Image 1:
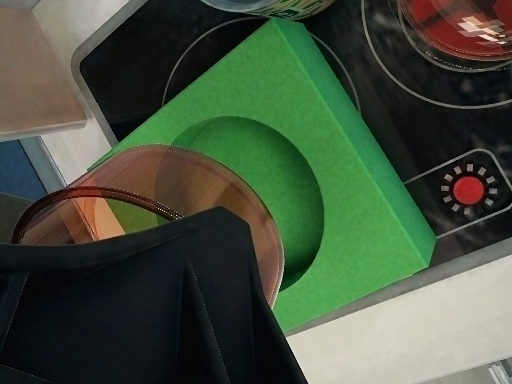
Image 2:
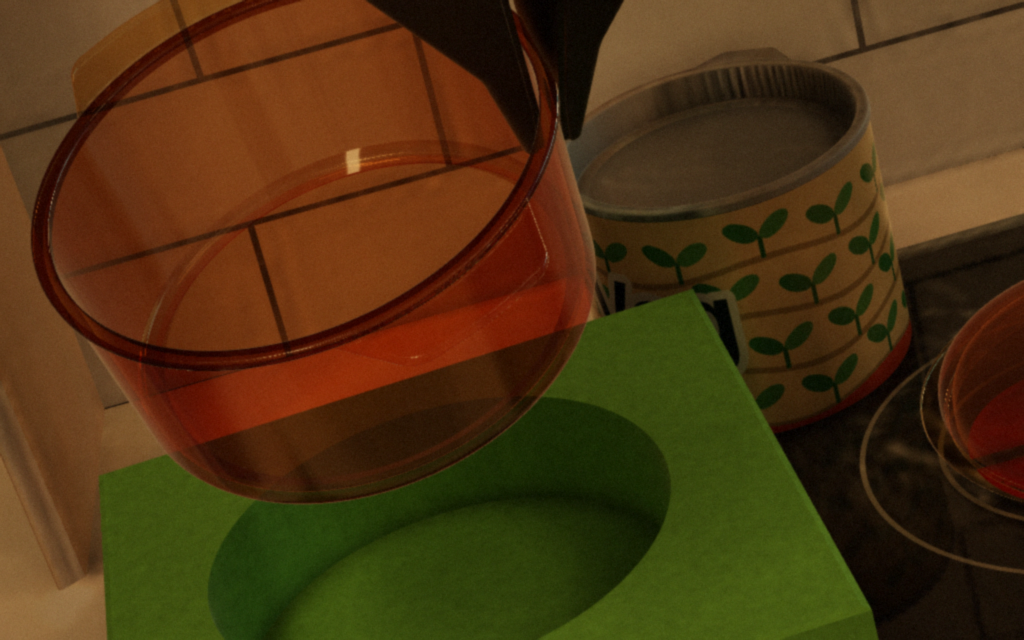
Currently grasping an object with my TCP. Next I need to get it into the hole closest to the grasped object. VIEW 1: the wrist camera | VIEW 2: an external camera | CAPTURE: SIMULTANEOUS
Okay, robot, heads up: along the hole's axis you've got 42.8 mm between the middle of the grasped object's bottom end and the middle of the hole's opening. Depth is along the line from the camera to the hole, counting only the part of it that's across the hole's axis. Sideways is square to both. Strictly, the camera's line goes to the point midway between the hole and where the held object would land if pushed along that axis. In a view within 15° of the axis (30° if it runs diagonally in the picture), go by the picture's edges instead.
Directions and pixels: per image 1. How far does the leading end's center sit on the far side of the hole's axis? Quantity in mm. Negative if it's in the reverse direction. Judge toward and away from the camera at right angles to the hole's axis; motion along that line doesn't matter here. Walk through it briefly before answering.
Image 1: leading end at x=181, y=240, hole at x=233, y=210
Image 2: leading end at x=366, y=320, hole at x=437, y=529
Let g be the gap along the axis, d the offset away from image 1's camera, and s the offset downward in image 1
s ≈ -0.2 mm
In image 1 it looks 21.9 mm out along the axis: 0.5 g + 0.86 d = 21.9
In image 2 it looks 36.2 mm out along the axis: 0.84 g + 0.03 d - 0.53 s = 36.2
Solving: g = 43.0 mm, d = 0.5 mm
Answer: 0.5
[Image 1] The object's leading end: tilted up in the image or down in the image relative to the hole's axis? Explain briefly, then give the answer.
Leading end at x=181, y=240
10 mm back along its center line: x=169, y=255
If it were straight, that would be at x=166, y=248
The difference has a component of 7.8 px down in the image
At about 2.84 px/mm, that's 7.8 / 2.84 = 2.7 mm
Its rear end leans asin(2.7 / 10) = 16° that way, so its leading end points up in the image
Answer: Up
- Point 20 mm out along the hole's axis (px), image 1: x=211, y=222
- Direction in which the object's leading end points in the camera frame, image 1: [0.30, -0.49, 0.82]
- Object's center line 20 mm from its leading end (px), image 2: x=327, y=237
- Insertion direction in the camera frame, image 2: [0.25, 0.85, 0.47]
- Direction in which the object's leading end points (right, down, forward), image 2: [0.27, 0.67, 0.70]
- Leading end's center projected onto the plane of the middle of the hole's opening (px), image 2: x=434, y=529
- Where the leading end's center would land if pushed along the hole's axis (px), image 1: x=232, y=210
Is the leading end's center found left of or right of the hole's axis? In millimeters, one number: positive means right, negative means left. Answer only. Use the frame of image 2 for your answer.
-0.4
